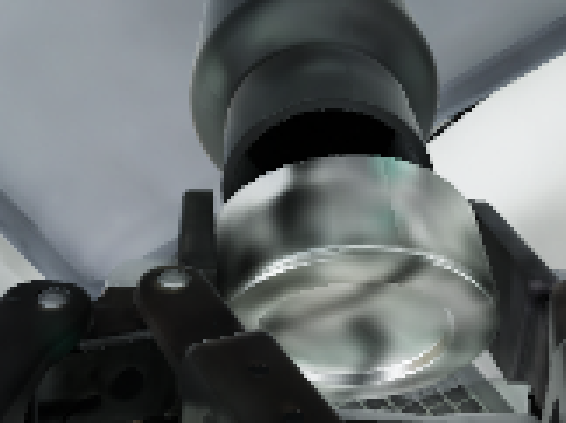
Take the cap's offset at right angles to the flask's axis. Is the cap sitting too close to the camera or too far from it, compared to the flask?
Too far

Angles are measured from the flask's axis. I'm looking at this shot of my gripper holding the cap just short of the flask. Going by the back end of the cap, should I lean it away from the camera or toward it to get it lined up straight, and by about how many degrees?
Toward the camera, 16°

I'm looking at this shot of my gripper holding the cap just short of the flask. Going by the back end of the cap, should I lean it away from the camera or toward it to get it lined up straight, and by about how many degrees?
Toward the camera, 16°
